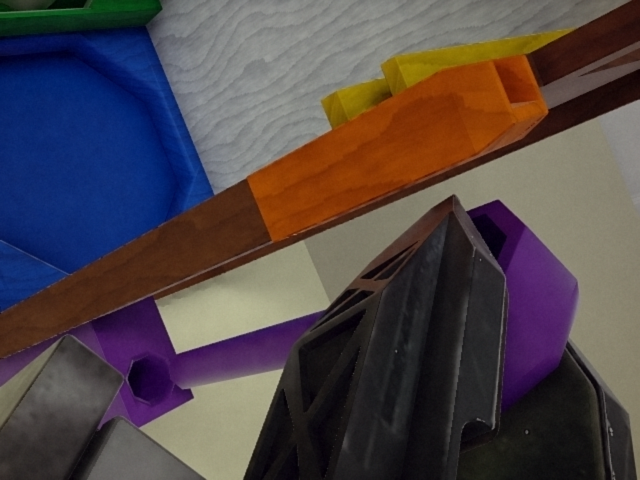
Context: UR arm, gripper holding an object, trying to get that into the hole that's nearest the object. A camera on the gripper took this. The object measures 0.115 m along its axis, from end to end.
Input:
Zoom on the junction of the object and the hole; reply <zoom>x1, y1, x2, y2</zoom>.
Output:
<zoom>90, 280, 270, 460</zoom>
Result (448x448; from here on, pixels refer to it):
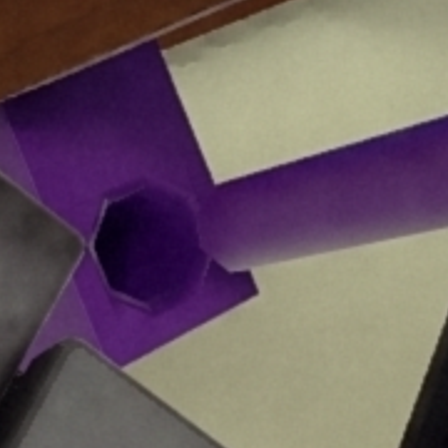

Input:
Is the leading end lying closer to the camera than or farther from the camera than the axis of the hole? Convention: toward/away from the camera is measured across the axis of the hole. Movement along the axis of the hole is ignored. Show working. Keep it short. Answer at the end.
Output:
Leading end at [227, 228], hole at [152, 244]
Gap along the axis ≈ 7.3 mm
Pushed straight in, it lands at [190, 238]
Its miss has a component of 38.4 px farther from the camera
Scale that way ≈ 8.38 px/mm
Offset = 38.4 / 8.38 = 4.6 mm
Answer: Farther

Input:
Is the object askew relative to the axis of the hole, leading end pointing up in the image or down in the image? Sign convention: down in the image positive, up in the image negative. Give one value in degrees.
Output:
-1

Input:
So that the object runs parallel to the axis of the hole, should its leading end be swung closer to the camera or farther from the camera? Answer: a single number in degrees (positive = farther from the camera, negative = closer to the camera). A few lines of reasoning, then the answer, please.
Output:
If it were straight, the object would be seen about 33° from end-on
It's seen about 25° from end-on
Its rear end leans 33 - 25 = 8° closer to the camera, so its leading end points farther from the camera
Answer: -8
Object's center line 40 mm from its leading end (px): [423, 178]
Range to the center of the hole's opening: 20.6 cm
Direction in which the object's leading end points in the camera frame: [-0.56, 0.24, 0.79]
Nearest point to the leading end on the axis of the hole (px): [189, 233]
